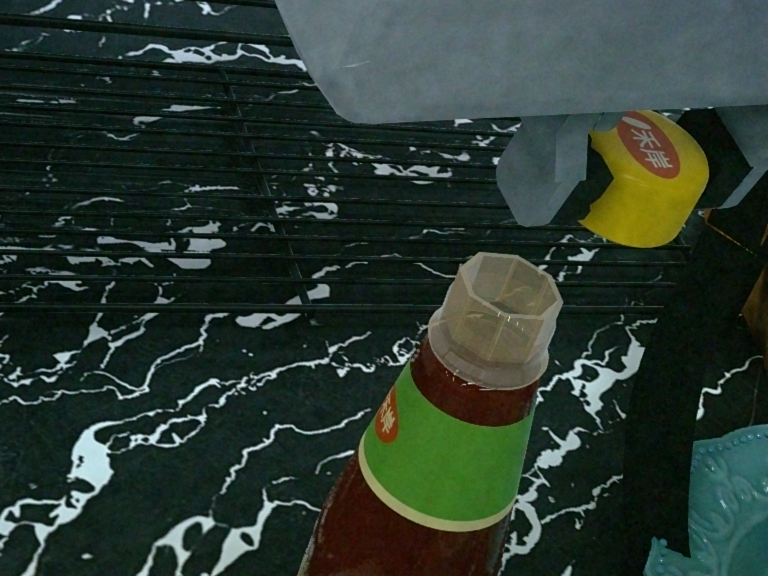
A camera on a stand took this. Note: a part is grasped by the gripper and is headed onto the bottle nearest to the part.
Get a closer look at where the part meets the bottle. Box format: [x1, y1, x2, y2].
[360, 60, 710, 410]
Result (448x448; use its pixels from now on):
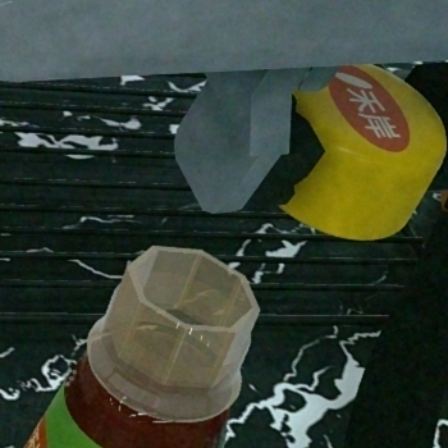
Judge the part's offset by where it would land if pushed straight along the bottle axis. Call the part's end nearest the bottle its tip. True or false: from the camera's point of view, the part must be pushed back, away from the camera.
False
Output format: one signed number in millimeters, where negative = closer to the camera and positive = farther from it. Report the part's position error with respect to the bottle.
6.5
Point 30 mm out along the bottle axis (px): (246, 156)
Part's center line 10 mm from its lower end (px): (351, 137)
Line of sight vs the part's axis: 56°
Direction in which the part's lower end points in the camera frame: [-0.29, 0.69, 0.66]
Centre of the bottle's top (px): (193, 288)
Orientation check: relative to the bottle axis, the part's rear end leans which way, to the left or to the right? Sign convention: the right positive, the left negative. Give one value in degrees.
+4
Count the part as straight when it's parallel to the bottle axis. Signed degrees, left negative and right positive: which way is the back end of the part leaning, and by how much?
+4°
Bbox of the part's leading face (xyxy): [246, 122, 410, 241]
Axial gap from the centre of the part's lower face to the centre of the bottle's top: 28.1 mm
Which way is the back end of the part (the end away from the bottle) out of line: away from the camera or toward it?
Toward it
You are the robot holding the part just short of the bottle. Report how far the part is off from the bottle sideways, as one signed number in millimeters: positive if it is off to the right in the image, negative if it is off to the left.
+14.9 mm
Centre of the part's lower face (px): (328, 179)
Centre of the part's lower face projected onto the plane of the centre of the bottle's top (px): (276, 300)
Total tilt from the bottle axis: 6°
